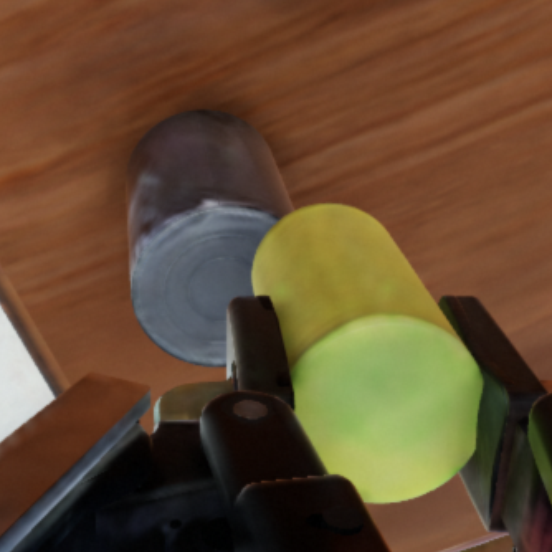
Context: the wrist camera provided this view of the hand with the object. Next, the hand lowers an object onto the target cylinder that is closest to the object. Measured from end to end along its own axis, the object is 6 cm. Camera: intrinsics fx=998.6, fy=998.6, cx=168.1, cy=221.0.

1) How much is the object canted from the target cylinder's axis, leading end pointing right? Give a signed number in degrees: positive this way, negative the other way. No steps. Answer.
1
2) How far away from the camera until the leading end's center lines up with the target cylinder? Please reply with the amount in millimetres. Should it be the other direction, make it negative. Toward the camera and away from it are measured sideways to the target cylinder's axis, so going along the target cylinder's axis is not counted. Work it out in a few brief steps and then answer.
Leading end at [325, 272], target cylinder at [224, 290]
Gap along the axis ≈ 24.1 mm
Pushed straight on, it lands at [303, 219]
Its miss has a component of 46.1 px closer to the camera
Scale that way ≈ 3.84 px/mm
Offset = 46.1 / 3.84 = 12.0 mm
=> 12.0
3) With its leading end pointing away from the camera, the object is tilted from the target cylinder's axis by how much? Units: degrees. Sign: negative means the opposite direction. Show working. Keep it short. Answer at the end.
If it were straight, the object would be seen about 32° from end-on
It's seen about 22° from end-on
Its rear end leans 32 - 22 = 10° closer to the camera, so its leading end points farther from the camera
=> 10
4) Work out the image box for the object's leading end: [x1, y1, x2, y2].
[251, 201, 398, 340]
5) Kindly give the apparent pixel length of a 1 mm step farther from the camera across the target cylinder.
3.7
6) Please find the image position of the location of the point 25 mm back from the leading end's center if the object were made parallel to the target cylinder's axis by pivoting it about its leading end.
[353, 341]
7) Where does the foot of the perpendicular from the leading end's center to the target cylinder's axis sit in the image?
[237, 349]
